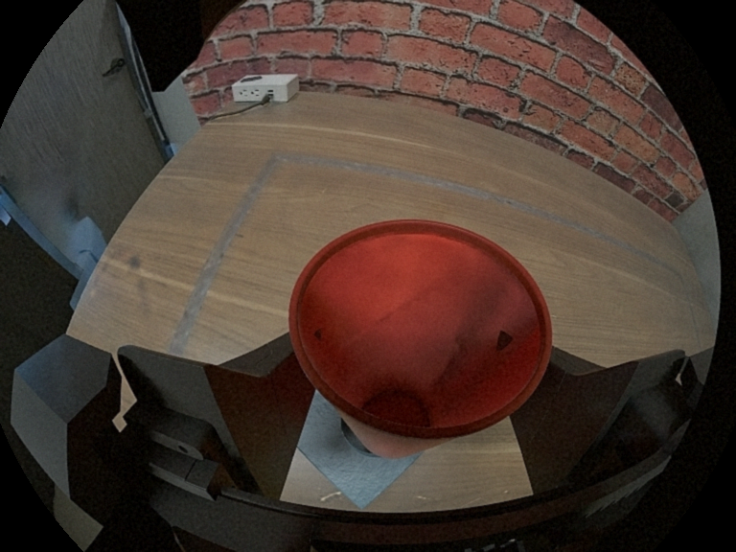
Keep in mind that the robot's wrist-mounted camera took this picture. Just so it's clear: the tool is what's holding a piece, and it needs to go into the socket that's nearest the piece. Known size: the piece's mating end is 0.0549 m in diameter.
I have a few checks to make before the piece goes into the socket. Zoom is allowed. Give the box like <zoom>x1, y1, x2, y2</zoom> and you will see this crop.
<zoom>240, 172, 620, 552</zoom>
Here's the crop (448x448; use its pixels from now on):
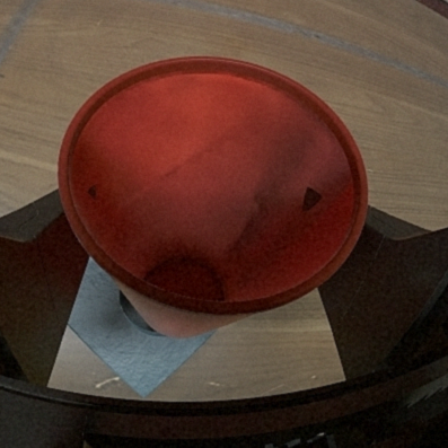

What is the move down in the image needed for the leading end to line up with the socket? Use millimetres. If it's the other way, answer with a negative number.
-1

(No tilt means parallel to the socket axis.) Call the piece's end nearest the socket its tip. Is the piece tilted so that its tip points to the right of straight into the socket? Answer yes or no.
yes

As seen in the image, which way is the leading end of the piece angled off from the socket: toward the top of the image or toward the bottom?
bottom

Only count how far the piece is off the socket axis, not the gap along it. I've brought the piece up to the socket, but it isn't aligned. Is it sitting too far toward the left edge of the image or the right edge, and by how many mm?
The right edge, 8 mm

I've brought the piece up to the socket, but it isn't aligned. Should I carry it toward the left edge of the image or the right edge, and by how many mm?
The left edge, 8 mm
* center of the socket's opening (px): (163, 295)
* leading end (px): (181, 297)
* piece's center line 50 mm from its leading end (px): (189, 271)
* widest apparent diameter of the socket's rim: 87 px
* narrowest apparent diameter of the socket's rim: 83 px
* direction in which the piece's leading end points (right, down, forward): [0.01, 0.71, 0.71]
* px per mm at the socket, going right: 1.5
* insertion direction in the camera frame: [-0.10, 0.49, 0.87]

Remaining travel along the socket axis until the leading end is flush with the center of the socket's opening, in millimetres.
Can't tell exactly when looking along the axis: probably 13 to 36 mm. A side view would settle it.
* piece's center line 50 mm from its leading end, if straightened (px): (202, 299)
